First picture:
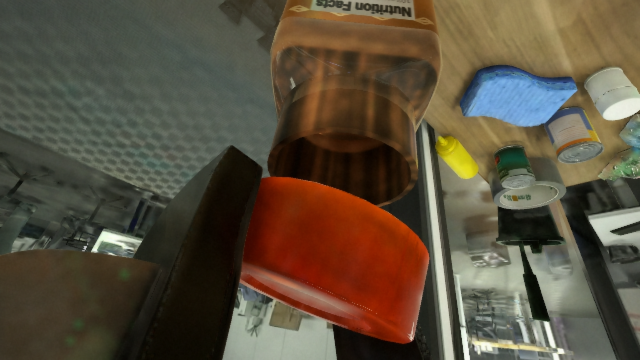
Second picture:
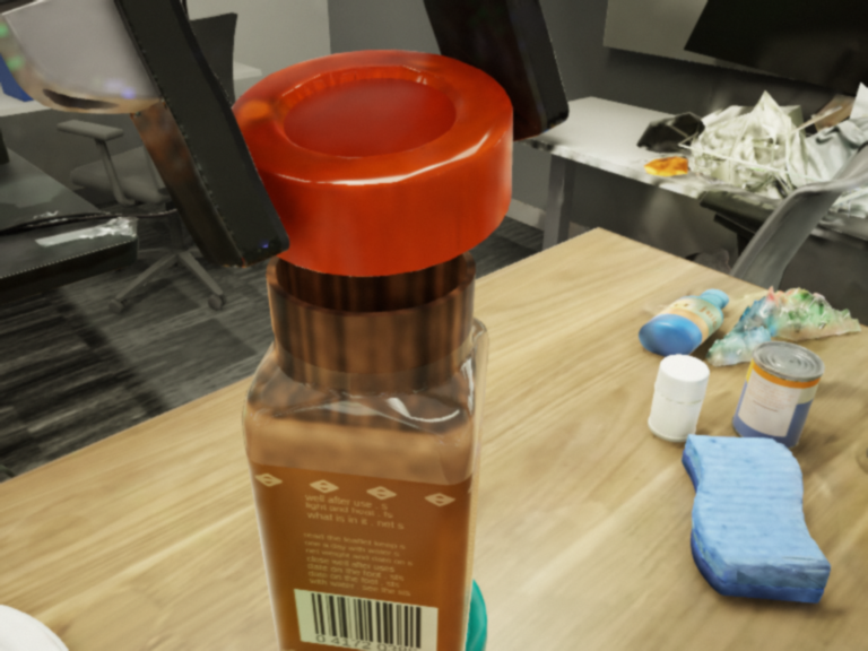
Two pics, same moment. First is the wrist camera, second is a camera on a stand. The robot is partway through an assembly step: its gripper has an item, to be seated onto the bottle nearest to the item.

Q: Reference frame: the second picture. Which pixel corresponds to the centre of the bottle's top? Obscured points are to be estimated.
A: (371, 265)
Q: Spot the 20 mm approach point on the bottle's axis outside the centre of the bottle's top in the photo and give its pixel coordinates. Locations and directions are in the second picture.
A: (366, 156)
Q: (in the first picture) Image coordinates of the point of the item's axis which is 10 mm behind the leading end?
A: (311, 277)
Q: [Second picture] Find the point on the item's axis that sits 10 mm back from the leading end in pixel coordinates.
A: (371, 138)
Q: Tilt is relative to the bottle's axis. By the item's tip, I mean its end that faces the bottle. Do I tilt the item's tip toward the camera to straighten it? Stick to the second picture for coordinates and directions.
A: Yes.
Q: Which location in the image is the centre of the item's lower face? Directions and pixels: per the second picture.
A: (377, 191)
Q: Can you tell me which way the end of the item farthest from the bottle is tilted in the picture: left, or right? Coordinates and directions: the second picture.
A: Left
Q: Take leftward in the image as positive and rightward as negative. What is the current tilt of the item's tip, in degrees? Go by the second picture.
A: -4°
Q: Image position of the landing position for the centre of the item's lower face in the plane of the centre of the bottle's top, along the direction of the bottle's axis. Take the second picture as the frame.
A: (379, 269)
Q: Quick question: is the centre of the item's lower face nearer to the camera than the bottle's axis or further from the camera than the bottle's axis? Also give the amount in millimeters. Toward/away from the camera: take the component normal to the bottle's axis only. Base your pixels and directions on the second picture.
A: Nearer, 2.0 mm
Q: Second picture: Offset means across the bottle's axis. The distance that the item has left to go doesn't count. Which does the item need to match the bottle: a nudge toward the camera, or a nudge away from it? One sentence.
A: It needs a nudge away from the camera.
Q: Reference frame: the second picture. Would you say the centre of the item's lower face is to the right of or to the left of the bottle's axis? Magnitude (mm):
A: Right, 1.5 mm
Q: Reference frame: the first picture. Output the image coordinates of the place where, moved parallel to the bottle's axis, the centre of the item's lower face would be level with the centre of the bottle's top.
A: (332, 181)
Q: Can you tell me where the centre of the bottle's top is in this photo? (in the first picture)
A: (339, 178)
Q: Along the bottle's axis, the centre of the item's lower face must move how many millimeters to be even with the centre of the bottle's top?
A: 14.6 mm
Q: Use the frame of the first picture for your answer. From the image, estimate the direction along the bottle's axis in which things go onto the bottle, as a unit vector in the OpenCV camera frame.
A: [0.12, -0.85, 0.51]
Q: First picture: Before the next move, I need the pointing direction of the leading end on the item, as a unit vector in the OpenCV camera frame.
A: [0.34, -0.80, 0.50]
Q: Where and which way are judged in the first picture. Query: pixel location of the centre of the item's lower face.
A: (326, 234)
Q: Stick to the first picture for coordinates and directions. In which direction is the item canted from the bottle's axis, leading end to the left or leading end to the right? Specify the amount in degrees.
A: Right, 13°
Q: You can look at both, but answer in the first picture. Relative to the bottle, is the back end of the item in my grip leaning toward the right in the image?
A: No
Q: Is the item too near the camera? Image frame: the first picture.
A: No
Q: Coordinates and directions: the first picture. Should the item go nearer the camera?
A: Yes
